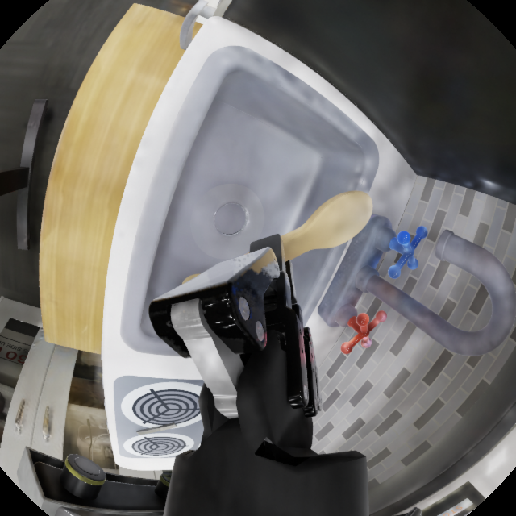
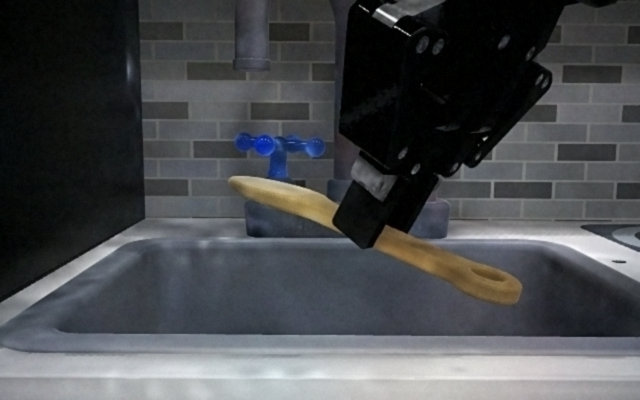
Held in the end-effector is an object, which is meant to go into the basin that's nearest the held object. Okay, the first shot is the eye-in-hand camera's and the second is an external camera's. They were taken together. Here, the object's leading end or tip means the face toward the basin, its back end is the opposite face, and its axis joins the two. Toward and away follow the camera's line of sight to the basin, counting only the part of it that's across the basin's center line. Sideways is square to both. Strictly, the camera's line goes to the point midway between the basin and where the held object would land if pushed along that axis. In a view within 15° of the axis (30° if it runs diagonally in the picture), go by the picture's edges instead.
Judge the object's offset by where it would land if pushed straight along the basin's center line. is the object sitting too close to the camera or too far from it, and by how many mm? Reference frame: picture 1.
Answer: too far from the camera, 1.5 mm

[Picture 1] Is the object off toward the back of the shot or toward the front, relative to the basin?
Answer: Toward the back

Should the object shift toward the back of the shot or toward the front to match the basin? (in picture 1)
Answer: Toward the front

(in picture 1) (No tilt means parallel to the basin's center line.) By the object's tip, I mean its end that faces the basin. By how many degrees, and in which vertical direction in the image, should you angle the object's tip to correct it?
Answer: 14° down

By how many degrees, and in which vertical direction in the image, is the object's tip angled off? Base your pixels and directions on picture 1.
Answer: 14° up

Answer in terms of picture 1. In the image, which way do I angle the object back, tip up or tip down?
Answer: Tip down

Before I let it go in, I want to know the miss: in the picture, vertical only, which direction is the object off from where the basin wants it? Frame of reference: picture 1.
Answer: Up

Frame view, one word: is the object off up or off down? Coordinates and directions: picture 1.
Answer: up
